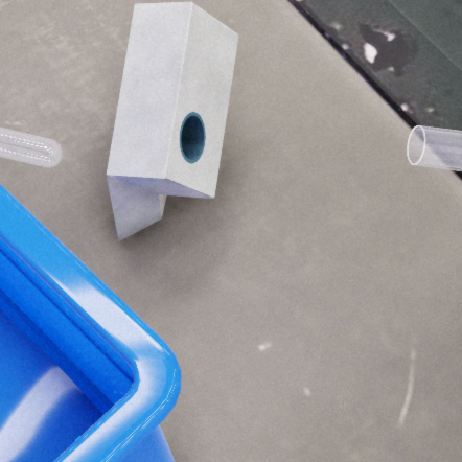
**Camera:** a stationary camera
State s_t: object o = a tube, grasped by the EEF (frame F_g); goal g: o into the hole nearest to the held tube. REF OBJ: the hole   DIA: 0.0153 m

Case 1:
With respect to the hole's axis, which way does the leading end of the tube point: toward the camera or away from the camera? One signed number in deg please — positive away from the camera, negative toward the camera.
6

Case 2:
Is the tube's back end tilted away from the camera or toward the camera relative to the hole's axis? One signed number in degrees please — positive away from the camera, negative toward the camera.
-6

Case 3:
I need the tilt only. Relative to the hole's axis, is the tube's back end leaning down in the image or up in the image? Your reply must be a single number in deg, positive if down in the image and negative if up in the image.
5

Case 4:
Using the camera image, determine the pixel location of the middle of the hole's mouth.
(192, 137)

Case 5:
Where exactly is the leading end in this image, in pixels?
(415, 145)

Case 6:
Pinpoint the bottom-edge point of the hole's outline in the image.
(191, 160)

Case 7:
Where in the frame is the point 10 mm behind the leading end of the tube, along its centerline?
(447, 149)

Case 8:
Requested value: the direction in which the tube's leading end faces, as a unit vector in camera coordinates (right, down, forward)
[-0.76, -0.13, 0.63]

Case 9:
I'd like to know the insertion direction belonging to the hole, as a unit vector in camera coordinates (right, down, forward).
[-0.83, -0.04, 0.55]

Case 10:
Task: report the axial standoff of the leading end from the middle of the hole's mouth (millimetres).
78 mm

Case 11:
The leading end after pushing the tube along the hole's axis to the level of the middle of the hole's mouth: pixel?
(192, 136)
